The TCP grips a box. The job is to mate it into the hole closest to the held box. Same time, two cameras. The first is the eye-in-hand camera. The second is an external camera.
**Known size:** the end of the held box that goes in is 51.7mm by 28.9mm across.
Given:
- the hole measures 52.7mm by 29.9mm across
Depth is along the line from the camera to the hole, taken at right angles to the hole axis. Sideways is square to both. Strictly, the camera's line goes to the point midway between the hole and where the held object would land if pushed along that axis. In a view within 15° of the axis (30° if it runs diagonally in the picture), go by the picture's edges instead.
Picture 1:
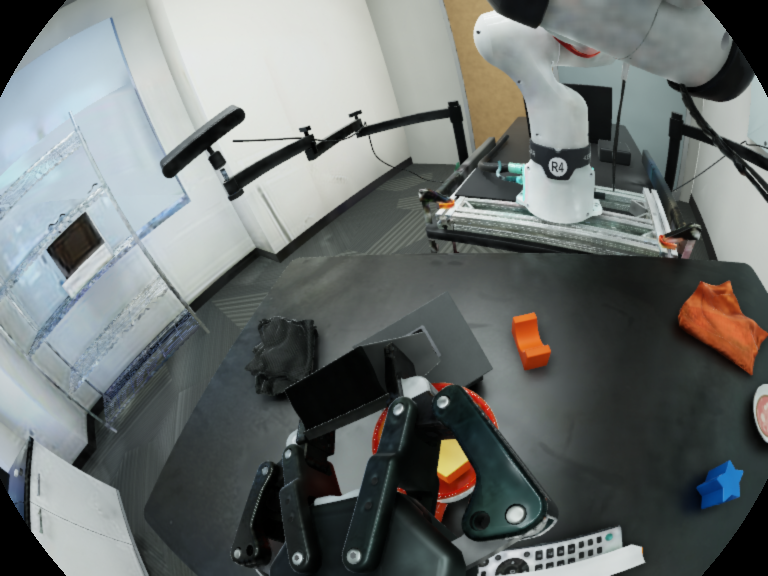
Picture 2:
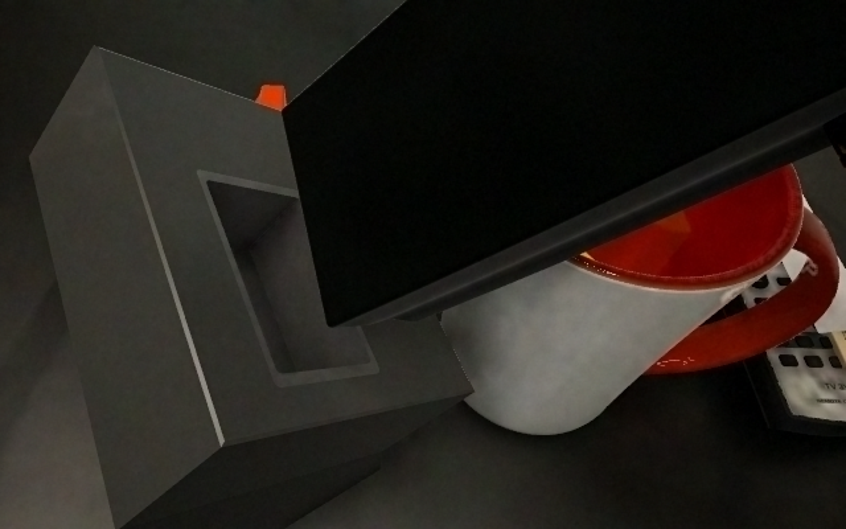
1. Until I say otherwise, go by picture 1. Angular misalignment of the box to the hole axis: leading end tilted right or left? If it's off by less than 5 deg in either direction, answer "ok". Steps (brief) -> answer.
Leading end at [407, 360]
50 mm back along its center line: [387, 370]
If it were straight, that would be at [405, 367]
The difference has a component of 17.9 px left
At about 1.45 px/mm, that's 17.9 / 1.45 = 12.3 mm
Its rear end leans asin(12.3 / 50) = 14° that way, so its leading end points right
Final answer: Right
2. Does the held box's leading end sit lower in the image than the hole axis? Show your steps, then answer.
Leading end at [407, 360], hole at [404, 356]
Gap along the axis ≈ 20.3 mm
Pushed straight in, it lands at [407, 358]
Its miss has a component of 2.2 px down in the image
Scale that way ≈ 1.07 px/mm
Offset = 2.2 / 1.07 = 2.1 mm
Final answer: Yes
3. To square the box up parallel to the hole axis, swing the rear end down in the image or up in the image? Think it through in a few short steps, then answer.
Leading end at [407, 360]
50 mm back along its center line: [387, 370]
If it were straight, that would be at [405, 367]
The difference has a component of 3.9 px down in the image
At about 1.43 px/mm, that's 3.9 / 1.43 = 2.7 mm
Its rear end leans asin(2.7 / 50) = 3° that way, so its leading end points up in the image
Final answer: Up
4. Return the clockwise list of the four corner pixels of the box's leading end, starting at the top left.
[374, 359], [424, 330], [441, 360], [390, 388]
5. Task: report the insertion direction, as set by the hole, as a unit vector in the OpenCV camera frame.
[0.11, 0.15, 0.98]
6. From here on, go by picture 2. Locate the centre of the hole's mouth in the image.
[290, 272]
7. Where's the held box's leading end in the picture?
[348, 220]
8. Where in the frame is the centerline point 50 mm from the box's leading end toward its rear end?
[525, 111]
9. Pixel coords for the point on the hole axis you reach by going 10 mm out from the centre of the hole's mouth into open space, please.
[314, 249]
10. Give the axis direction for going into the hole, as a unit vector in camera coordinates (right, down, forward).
[-0.69, 0.57, 0.46]
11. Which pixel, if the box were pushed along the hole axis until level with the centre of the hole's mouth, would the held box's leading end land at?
[297, 269]
